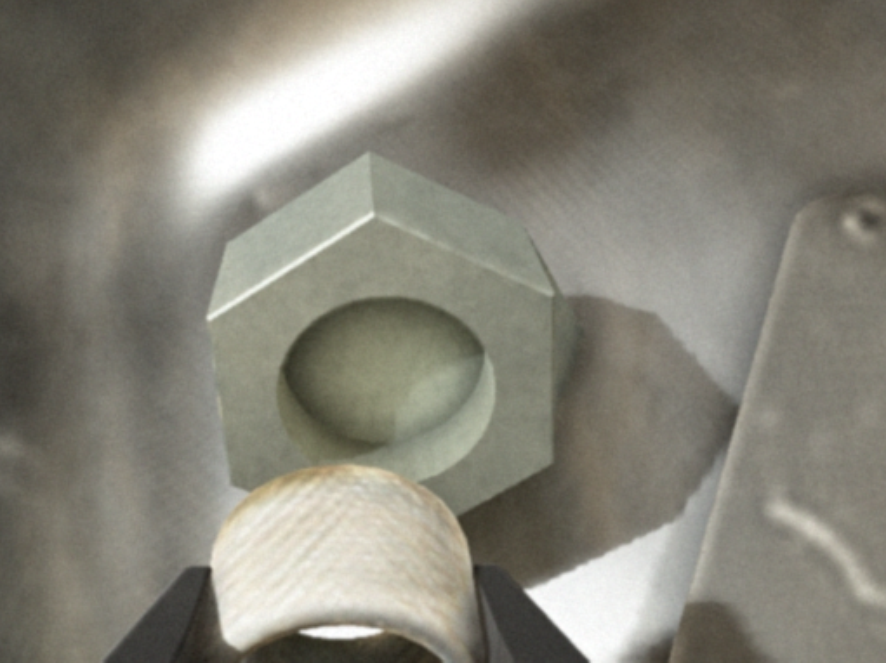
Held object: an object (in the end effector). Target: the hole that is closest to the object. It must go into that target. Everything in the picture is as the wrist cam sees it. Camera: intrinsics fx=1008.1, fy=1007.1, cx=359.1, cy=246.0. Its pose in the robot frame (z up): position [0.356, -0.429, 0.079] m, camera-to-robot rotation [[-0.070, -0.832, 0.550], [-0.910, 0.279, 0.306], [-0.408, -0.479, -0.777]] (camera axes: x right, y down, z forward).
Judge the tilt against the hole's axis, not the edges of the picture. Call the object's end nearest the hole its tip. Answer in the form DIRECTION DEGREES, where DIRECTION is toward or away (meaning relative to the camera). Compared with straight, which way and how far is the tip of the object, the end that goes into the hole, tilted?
toward 5

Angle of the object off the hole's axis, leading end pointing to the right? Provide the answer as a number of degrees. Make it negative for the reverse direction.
0

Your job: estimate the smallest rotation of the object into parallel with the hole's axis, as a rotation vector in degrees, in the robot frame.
[0, 5, 2]

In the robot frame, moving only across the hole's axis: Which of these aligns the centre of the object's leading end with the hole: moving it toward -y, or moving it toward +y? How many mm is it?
6.3 mm -y

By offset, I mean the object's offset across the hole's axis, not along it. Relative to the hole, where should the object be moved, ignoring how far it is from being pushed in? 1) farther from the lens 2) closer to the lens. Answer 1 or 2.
2

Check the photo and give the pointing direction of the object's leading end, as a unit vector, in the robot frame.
[0.87, 0.16, -0.46]
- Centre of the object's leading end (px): (340, 562)
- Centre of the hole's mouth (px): (386, 395)
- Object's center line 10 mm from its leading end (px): (341, 632)
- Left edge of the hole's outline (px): (276, 399)
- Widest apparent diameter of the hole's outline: 218 px
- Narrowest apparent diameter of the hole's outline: 189 px
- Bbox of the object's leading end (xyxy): [212, 461, 468, 652]
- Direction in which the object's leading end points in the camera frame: [-0.02, -0.46, 0.89]

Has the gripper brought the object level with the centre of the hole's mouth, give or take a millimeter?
No
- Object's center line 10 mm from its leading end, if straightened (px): (340, 626)
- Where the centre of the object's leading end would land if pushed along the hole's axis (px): (341, 400)
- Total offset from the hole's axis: 6.6 mm
